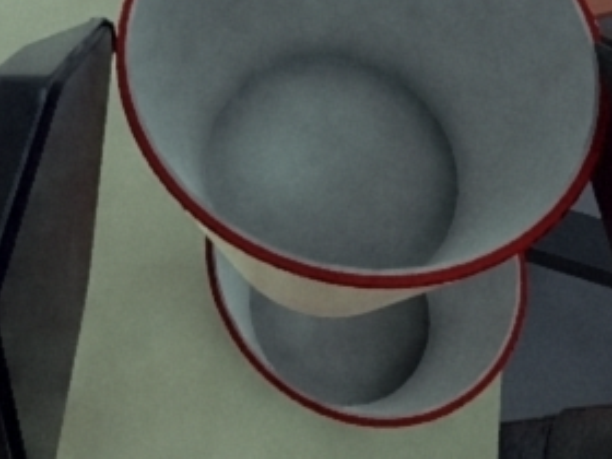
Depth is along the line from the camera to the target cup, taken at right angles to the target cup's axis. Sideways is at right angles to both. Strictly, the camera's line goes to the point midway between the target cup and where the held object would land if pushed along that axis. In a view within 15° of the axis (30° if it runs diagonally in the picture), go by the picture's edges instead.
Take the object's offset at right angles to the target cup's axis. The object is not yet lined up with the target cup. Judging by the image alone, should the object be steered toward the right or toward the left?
Toward the right
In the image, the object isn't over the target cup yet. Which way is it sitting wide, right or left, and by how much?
Left, 8.3 mm
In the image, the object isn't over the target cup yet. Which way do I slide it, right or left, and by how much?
Right, 8.3 mm
